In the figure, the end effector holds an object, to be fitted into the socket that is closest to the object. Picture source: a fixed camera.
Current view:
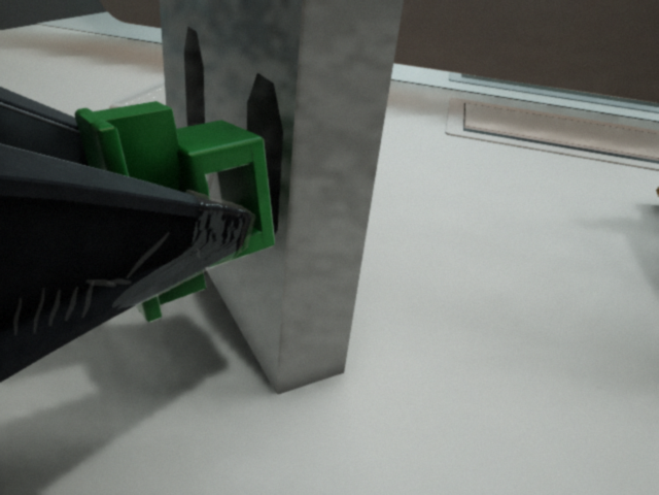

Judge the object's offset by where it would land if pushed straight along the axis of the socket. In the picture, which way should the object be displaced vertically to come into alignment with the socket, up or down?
Up

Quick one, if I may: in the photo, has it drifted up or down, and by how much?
Down, 3.8 mm

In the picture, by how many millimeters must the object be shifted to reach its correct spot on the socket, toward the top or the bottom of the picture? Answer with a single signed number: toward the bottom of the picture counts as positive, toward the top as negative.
-3.8 mm

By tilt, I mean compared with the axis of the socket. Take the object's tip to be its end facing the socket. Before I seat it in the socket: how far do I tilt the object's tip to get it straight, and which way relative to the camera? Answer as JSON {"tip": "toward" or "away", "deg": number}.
{"tip": "toward", "deg": 4}

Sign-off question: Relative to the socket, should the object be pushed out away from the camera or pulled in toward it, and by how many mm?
Out away from the camera, 7.1 mm

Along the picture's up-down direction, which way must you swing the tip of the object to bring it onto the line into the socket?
Downward

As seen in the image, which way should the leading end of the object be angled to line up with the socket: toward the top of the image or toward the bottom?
bottom

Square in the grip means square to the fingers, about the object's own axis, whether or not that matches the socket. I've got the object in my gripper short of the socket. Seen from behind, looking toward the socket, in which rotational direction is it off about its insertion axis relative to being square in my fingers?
Counter-clockwise

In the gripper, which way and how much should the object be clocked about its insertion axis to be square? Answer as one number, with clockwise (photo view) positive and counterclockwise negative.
8°
